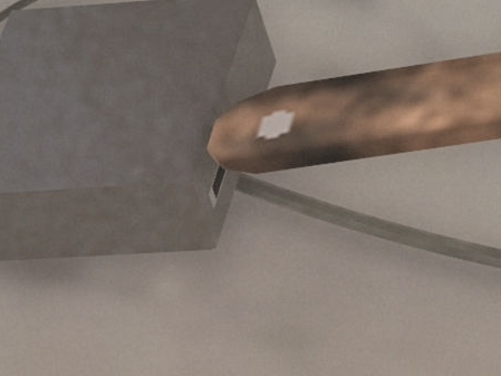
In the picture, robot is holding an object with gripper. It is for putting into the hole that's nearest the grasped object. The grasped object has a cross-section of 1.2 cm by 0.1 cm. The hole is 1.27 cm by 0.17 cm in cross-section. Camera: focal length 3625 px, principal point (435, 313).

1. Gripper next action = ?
Swing the object's back end 4 degrees toward the bottom of the picture and 5 degrees away from the viewer, pivoting on its leading end. Roll it 2 degrees clockwise, as seen from its back end. Move the object 2 mm toward the bottom of the picture and 10 mm away from the viewer. Then slide it straight in.
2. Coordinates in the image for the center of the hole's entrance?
(227, 153)
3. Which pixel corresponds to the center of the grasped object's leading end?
(213, 137)
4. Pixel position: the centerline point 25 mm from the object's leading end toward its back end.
(438, 104)
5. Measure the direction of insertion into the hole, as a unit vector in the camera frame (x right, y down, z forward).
[-0.96, 0.04, 0.28]
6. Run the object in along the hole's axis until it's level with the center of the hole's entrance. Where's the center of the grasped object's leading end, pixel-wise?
(194, 138)
